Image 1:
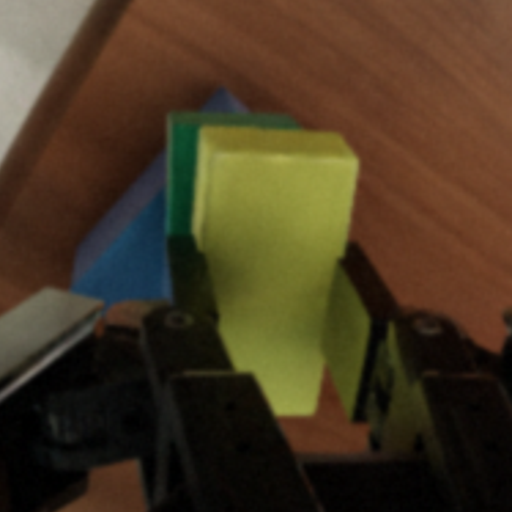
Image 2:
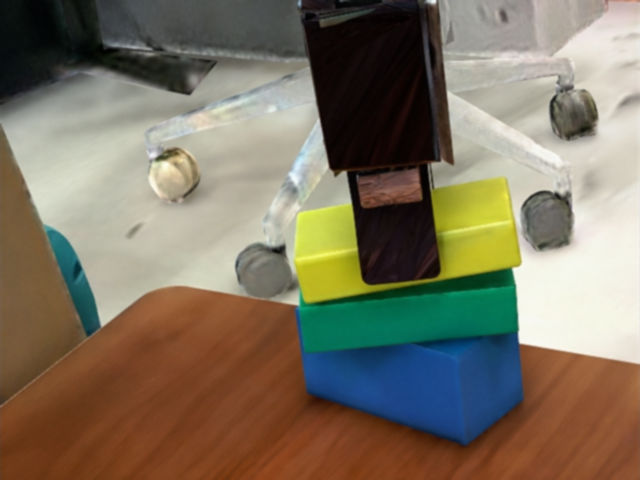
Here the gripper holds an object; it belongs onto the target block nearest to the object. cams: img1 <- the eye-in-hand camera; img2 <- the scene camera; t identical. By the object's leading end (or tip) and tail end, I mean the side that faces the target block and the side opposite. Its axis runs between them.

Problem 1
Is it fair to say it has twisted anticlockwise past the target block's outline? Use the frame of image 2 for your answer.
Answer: No
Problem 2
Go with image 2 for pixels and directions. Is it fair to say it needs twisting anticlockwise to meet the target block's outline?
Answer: Yes
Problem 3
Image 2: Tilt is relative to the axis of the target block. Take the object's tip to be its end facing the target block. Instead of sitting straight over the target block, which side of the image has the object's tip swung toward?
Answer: Right
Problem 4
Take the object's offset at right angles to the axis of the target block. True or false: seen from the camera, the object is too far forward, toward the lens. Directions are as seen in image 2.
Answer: True
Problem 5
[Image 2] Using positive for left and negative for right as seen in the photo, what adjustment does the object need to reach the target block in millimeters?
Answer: +2 mm
